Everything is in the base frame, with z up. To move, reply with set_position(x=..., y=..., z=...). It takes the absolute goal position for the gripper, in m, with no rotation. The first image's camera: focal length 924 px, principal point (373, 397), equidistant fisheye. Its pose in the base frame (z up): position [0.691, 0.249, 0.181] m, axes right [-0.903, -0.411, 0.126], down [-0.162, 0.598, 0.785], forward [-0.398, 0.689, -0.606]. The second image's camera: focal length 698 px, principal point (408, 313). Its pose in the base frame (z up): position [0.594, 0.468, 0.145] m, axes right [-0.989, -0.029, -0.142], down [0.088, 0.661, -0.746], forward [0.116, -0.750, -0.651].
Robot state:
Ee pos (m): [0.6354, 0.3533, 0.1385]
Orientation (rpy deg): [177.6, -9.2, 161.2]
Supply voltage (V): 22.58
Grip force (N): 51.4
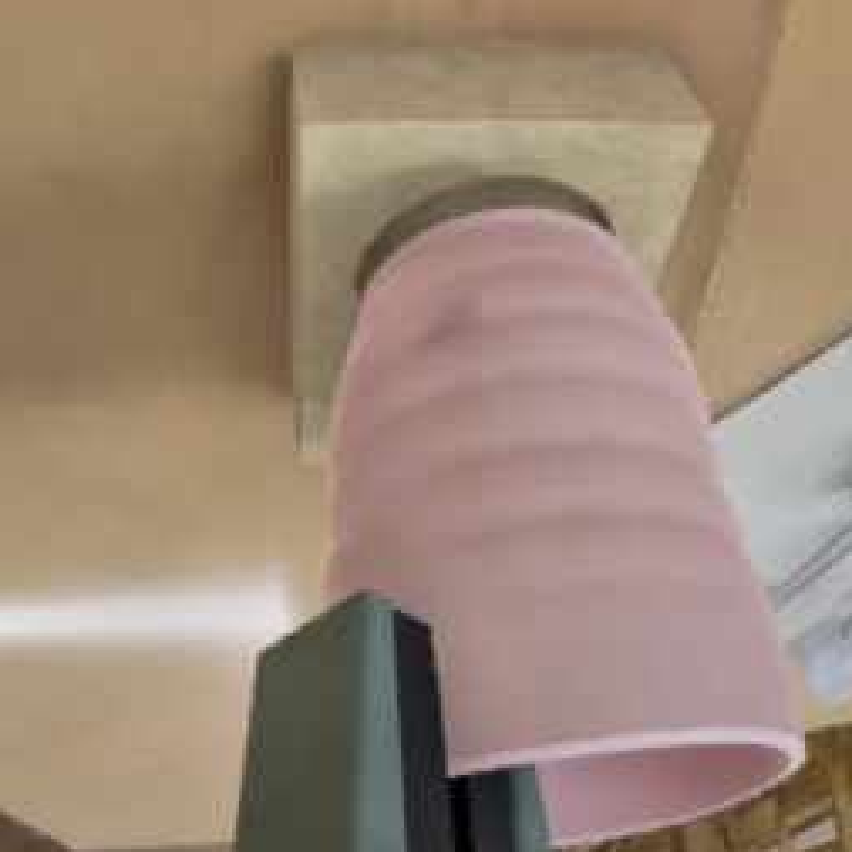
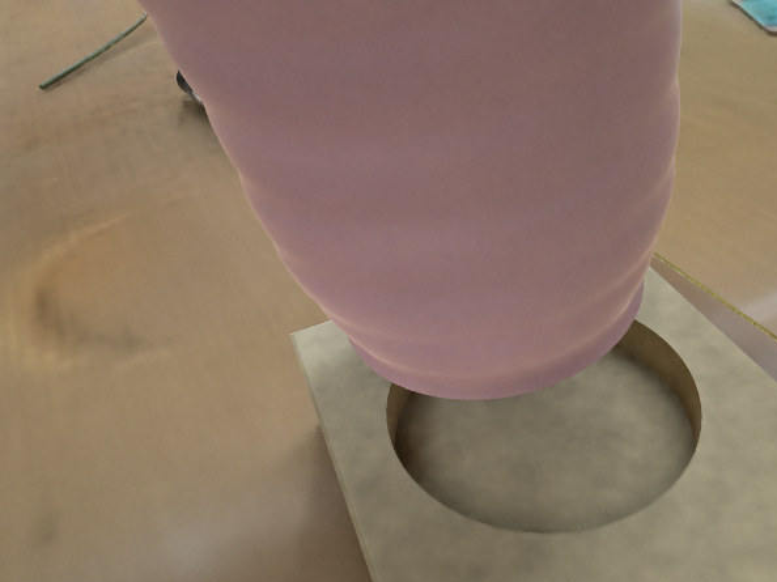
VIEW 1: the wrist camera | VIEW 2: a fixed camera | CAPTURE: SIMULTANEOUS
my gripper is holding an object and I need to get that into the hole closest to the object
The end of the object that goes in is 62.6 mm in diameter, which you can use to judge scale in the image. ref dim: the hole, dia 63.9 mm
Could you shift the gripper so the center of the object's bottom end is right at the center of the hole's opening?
set_position(x=0.6272, y=0.3641, z=0.1174)
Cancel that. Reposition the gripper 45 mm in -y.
set_position(x=0.6354, y=0.3083, z=0.1385)
